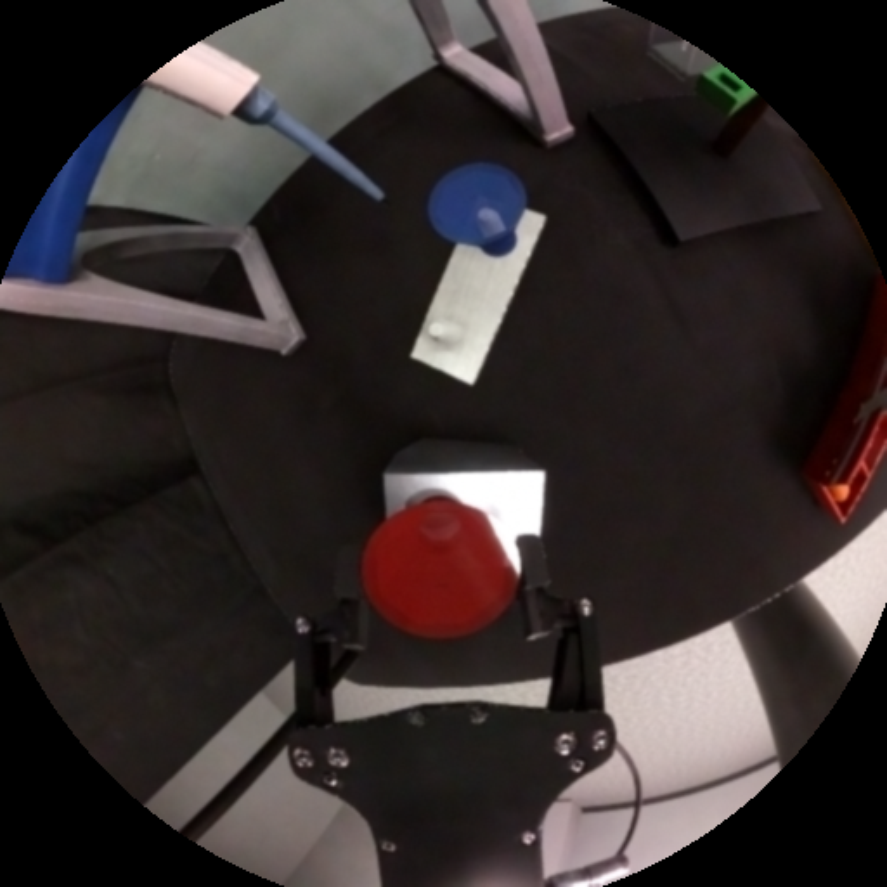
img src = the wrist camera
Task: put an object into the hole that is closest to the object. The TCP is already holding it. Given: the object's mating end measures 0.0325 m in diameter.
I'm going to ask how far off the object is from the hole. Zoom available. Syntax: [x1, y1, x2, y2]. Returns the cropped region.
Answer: [370, 440, 560, 630]
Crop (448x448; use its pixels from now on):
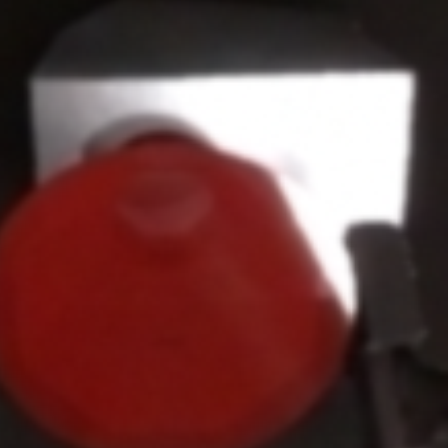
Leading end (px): (163, 190)
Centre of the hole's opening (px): (149, 188)
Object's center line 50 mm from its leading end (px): (166, 292)
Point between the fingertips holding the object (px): (165, 286)
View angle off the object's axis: 18°
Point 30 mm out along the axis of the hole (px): (150, 252)
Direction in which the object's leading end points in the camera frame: [-0.02, -0.07, 1.00]
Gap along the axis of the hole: 1.3 mm
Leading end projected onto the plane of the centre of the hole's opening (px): (163, 188)
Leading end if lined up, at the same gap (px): (149, 190)
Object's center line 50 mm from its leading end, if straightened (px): (169, 314)
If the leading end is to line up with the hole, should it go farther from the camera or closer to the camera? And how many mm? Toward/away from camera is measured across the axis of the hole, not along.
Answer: Farther, 0.1 mm
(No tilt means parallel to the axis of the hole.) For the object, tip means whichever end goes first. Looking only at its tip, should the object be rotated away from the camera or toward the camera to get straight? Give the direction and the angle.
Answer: Toward the camera, 5°
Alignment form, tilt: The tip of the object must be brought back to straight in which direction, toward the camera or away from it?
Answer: The tip must be brought back 5° toward the camera.
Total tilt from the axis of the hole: 5°
